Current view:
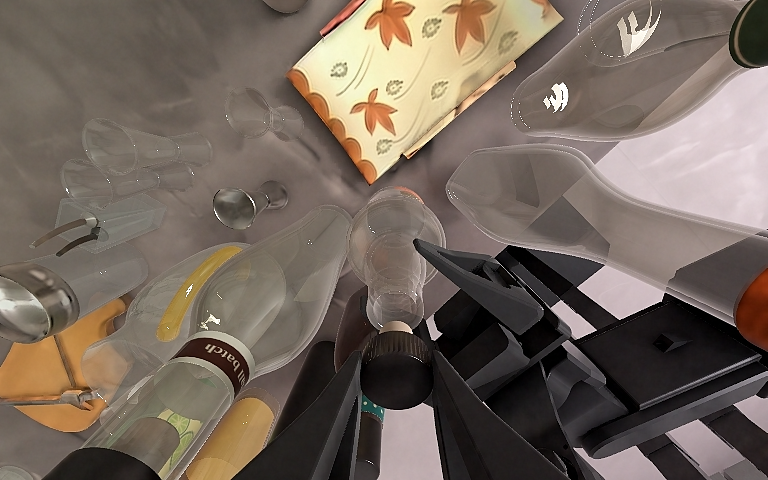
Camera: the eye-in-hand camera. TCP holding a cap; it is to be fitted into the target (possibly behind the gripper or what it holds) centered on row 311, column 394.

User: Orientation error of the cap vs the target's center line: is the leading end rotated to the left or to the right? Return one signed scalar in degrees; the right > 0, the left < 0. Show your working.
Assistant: Leading end at (395, 333)
20 mm back along its center line: (396, 367)
If it were straight, that would be at (395, 367)
The difference has a component of 0.4 px to the right
At about 2.56 px/mm, that's 0.4 / 2.56 = 0.2 mm
Its tail end leans asin(0.2 / 20) = 1° that way, so its leading end points to the left
Final answer: -1

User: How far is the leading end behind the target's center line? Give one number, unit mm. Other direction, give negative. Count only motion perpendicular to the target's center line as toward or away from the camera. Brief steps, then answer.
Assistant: Leading end at (395, 333), target at (394, 311)
Gap along the axis ≈ 14.7 mm
Pushed straight in, it lands at (395, 314)
Its miss has a component of 3.4 px away from the viewer
Scale that way ≈ 1.66 px/mm
Offset = 3.4 / 1.66 = 2.0 mm
Final answer: 2.0

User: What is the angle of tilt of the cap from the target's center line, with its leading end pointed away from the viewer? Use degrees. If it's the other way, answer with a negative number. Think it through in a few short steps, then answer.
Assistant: If it were straight, the cap would be seen about 38° from end-on
It's seen about 39° from end-on
Its tail end leans 39 - 38 = 1° away from the viewer, so its leading end points toward the viewer
Final answer: -1

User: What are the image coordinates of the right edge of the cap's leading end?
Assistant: (412, 333)

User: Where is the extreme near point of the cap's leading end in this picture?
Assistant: (395, 319)

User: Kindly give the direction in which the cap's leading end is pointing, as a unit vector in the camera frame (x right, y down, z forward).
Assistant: [0.03, -0.33, 0.94]

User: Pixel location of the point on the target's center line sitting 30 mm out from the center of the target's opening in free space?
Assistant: (394, 353)
